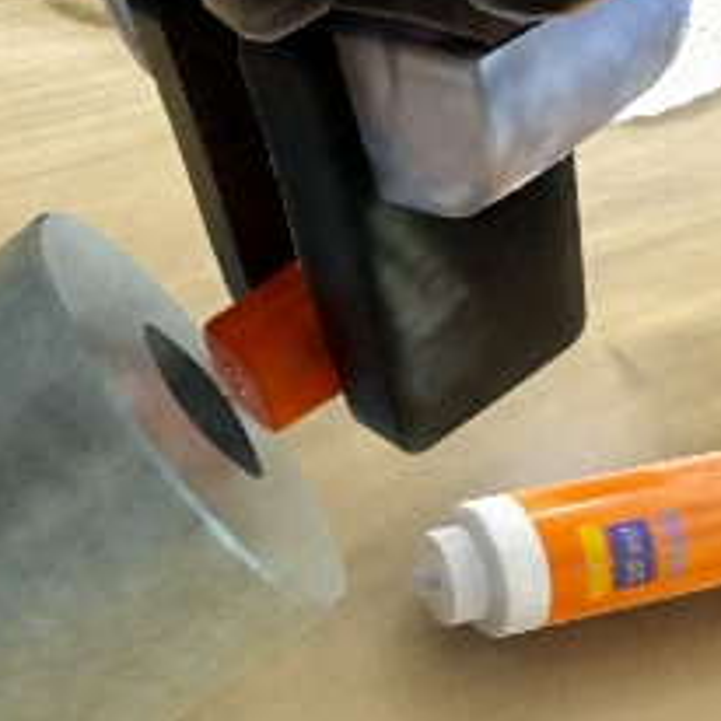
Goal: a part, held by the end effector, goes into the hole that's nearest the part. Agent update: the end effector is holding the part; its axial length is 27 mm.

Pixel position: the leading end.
[236, 381]

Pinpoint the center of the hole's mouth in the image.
[204, 399]

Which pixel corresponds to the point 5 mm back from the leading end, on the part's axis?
[282, 351]

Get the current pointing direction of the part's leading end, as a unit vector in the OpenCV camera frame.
[-0.81, 0.52, -0.26]

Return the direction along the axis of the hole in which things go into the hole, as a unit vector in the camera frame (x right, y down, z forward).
[-0.79, 0.60, 0.16]

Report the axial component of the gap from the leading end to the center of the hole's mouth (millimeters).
3.2

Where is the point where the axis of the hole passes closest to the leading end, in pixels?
[232, 378]

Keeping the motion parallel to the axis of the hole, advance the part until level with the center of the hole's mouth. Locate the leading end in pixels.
[207, 403]

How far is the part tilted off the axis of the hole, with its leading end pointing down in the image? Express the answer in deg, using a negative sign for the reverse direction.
-4.1

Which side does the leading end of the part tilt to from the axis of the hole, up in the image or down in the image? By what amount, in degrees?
4.1° up

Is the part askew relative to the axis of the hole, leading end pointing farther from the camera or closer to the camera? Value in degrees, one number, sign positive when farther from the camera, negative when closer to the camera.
-24.4

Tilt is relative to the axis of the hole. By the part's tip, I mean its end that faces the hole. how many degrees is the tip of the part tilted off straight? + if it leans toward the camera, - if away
+24.4°

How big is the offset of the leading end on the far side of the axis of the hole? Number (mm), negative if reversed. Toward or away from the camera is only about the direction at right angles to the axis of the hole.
+0.3
